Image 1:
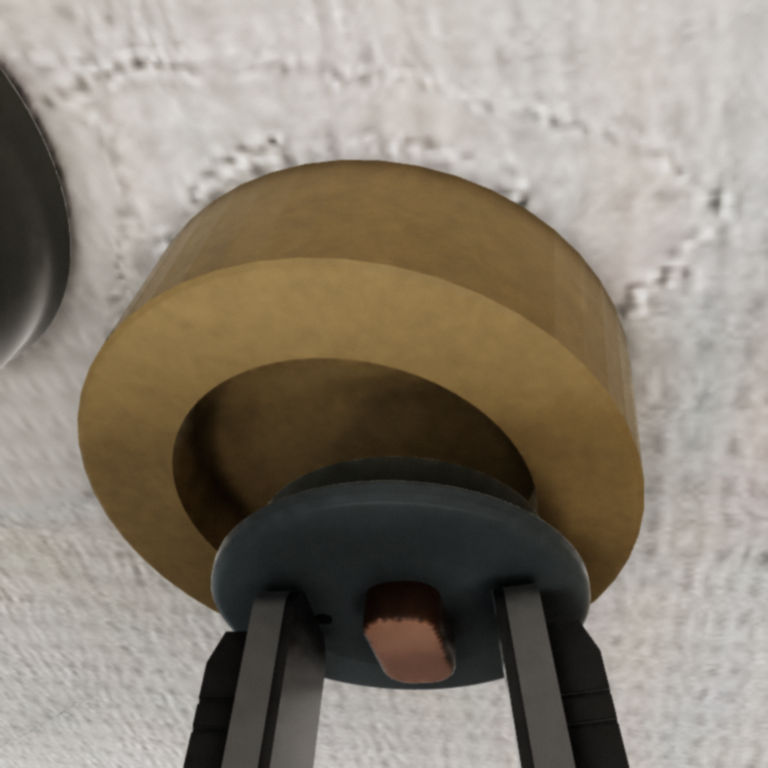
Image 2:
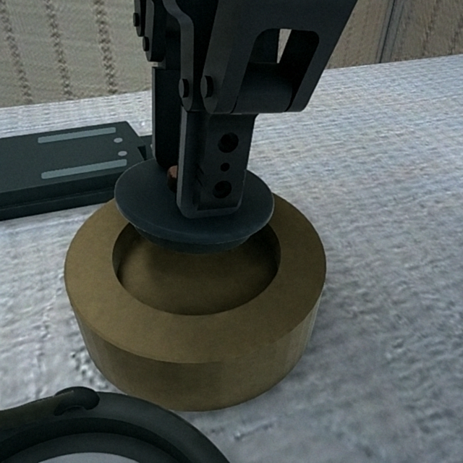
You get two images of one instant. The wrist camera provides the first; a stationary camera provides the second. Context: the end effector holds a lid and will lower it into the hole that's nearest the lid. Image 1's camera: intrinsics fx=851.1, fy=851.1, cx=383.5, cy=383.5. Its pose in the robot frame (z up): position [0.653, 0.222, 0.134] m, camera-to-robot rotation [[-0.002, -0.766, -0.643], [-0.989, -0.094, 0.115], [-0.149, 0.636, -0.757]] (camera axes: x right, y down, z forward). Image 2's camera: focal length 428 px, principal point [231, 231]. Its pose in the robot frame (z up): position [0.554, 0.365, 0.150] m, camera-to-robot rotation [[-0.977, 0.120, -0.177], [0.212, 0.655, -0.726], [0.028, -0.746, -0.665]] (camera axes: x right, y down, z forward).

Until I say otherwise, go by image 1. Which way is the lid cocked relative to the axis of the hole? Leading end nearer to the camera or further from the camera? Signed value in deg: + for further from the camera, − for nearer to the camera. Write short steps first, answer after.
If it were straight, the lid would be seen about 51° from end-on
It's seen about 57° from end-on
Its rear end leans 57 - 51 = 6° further from the camera, so its leading end points nearer to the camera
=> -6
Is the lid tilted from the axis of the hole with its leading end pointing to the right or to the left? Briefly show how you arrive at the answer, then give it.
Leading end at [401, 544]
10 mm back along its center line: [399, 596]
If it were straight, that would be at [393, 591]
The difference has a component of 6.8 px to the right
At about 6.14 px/mm, that's 6.8 / 6.14 = 1.1 mm
Its rear end leans asin(1.1 / 10) = 6° that way, so its leading end points to the left
=> left
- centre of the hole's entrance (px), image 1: [351, 503]
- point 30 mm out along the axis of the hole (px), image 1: [316, 648]
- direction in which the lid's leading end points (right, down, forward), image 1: [0.05, -0.73, 0.68]
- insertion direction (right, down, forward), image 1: [0.15, -0.64, 0.76]
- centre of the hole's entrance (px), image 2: [197, 247]
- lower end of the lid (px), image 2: [194, 216]
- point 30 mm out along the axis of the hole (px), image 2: [195, 185]
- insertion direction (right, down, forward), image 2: [-0.03, 0.75, 0.67]
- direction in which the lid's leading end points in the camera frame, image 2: [-0.12, 0.81, 0.57]
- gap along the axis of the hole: 7.7 mm
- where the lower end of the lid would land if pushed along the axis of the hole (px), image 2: [194, 230]
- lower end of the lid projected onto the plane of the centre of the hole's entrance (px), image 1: [407, 510]
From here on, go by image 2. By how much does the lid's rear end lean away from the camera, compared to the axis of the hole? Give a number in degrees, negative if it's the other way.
+6
